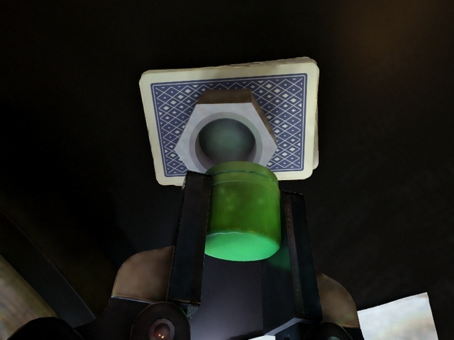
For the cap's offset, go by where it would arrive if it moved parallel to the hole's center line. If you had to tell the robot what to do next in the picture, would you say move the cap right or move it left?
I'd say move it left.
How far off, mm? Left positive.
-6 mm
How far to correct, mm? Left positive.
6 mm
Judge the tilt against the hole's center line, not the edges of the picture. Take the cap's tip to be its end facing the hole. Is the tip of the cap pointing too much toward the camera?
Yes
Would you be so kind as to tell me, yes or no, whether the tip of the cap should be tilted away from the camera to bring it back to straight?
Yes
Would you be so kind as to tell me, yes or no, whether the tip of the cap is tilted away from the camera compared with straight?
No
